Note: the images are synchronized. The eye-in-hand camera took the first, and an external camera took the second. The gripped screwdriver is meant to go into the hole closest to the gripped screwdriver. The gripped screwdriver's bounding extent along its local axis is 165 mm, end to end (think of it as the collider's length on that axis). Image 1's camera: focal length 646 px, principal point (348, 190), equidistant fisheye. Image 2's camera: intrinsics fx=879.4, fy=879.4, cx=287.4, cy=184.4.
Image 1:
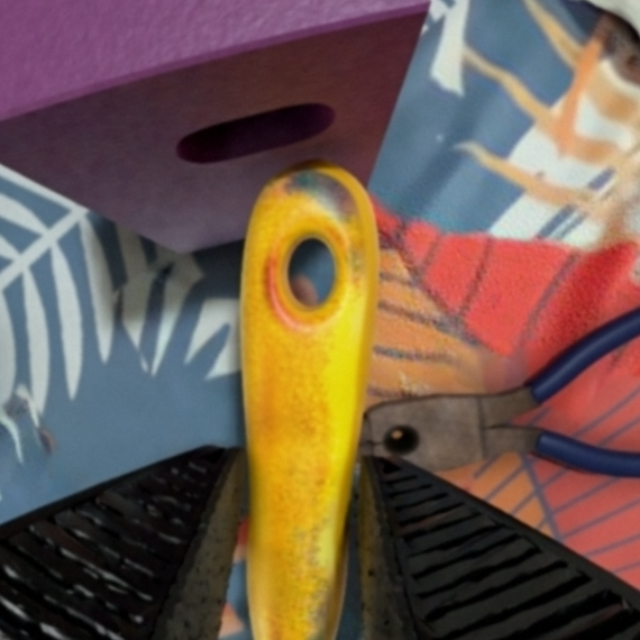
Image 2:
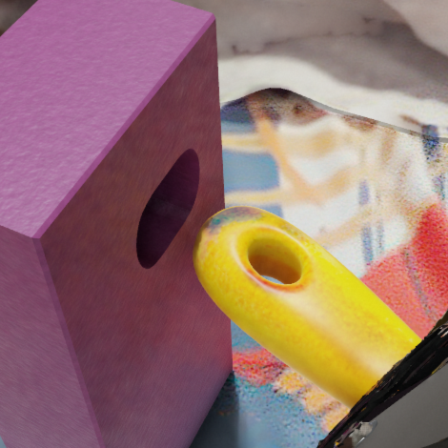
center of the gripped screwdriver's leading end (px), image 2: (205, 224)
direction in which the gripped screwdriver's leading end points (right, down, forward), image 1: [0.05, -0.99, 0.12]

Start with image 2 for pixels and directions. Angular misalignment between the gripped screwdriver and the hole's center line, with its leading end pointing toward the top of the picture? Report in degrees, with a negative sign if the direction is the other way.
17
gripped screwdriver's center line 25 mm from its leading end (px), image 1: (307, 335)
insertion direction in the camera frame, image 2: [-0.91, -0.32, 0.25]

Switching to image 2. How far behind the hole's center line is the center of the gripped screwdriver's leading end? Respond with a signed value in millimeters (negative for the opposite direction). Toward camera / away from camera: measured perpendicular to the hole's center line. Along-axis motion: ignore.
13.7
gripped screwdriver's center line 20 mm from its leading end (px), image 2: (289, 293)

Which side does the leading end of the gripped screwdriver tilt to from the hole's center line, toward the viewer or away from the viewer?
away
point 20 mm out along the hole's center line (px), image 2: (282, 250)
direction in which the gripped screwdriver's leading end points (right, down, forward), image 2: [-0.74, -0.57, 0.36]
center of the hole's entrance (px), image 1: (256, 135)
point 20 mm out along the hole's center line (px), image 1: (295, 291)
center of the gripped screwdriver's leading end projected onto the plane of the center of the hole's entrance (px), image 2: (195, 220)
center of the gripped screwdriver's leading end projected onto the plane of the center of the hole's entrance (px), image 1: (313, 145)
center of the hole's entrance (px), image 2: (169, 208)
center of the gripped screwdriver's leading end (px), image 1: (317, 158)

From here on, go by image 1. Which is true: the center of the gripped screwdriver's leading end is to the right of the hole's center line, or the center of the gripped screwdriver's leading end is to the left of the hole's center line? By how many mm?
7.1 mm right

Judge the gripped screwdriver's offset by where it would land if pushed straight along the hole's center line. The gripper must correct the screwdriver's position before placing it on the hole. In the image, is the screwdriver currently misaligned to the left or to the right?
To the right

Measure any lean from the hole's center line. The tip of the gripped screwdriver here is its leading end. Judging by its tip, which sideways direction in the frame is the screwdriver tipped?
Right
